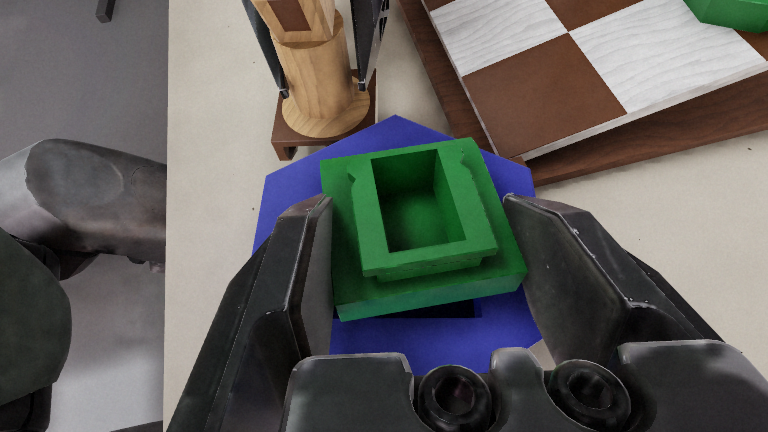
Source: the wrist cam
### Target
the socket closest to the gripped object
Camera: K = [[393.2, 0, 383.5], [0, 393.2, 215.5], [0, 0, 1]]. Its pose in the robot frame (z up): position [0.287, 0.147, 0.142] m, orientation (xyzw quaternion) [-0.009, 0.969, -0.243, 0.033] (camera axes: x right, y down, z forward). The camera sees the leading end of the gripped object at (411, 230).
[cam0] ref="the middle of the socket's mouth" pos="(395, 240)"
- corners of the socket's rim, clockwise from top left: (325, 178), (466, 174), (482, 317), (312, 318)
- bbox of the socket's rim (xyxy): [312, 174, 482, 318]
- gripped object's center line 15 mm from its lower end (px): (412, 200)
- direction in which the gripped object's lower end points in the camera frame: [0.04, 0.54, 0.84]
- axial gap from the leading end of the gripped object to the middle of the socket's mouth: 0.007 m
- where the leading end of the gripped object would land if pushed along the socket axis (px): (411, 240)

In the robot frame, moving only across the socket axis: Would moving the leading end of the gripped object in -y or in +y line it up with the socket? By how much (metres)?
0.000 m

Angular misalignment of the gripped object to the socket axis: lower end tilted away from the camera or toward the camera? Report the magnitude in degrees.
toward, 4.4 deg

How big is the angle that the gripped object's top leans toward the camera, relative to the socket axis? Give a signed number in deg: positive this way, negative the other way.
-4.4

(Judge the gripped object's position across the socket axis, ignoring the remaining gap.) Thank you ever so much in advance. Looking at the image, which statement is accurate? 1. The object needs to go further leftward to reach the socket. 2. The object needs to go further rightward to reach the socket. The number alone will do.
1

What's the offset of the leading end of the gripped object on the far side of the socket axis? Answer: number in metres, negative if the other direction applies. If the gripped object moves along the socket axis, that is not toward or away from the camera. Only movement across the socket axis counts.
0.000

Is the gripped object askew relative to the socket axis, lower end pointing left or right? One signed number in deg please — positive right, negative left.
-1.1

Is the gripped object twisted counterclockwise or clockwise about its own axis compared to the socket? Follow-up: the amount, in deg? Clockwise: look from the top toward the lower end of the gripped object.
counterclockwise, 10.3 deg

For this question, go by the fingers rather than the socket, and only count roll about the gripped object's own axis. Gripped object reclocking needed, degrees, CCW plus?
-7.9°

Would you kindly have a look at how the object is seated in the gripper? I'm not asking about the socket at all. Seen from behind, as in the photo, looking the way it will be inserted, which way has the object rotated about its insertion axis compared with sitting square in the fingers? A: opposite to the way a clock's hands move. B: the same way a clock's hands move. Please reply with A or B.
A

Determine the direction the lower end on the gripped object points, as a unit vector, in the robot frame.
[0.02, 0.08, -1.00]

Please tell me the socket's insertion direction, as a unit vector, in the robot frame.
[0.00, 0.00, -1.00]

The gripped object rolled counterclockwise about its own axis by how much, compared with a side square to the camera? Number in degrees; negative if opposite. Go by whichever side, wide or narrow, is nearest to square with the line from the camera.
13.5
